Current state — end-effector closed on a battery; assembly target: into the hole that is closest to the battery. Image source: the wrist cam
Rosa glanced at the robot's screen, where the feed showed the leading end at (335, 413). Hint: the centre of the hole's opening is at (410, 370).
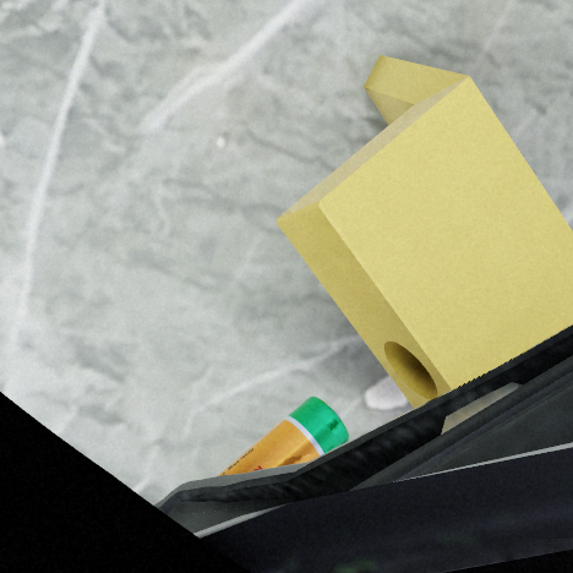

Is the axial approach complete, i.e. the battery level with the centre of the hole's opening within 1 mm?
No

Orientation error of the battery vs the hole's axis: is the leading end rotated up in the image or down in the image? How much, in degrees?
Down, 1 degree

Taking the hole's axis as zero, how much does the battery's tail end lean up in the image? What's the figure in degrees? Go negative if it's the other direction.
1
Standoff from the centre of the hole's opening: 16.3 mm
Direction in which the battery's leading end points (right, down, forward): [0.74, -0.64, 0.20]
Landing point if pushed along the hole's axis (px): (403, 353)
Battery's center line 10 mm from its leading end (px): (292, 450)

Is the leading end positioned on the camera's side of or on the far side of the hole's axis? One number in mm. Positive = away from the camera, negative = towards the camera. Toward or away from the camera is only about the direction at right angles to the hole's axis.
-3.1
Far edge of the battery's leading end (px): (329, 418)
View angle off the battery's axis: 75 degrees
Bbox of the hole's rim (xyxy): [384, 341, 437, 399]
